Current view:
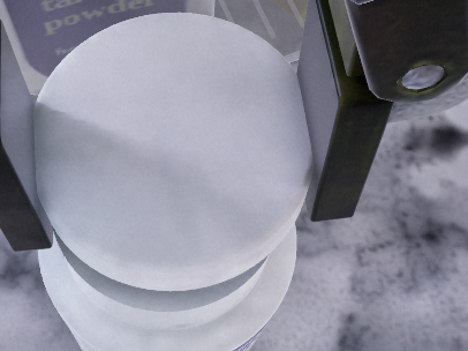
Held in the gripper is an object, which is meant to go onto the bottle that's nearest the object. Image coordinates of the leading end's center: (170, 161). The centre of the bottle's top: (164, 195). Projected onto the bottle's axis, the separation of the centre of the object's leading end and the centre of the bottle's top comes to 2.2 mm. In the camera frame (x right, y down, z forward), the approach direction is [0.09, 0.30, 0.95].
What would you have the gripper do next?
Tilt the object's rear end 2° right and 3° closer to the camera, pivoting on its leading end. Move the object 1.0 mm left and 5.5 mm closer to the camera. Then push it straight on.
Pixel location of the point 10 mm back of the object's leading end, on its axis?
(168, 134)
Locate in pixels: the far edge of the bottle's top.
(165, 88)
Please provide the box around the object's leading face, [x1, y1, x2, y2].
[38, 45, 309, 292]
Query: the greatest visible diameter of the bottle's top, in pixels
237 px
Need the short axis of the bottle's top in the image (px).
219 px
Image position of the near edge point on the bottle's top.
(163, 312)
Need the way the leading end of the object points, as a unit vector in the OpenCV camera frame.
[0.12, 0.36, 0.92]
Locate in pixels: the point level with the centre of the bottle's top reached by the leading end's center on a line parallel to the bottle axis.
(170, 165)
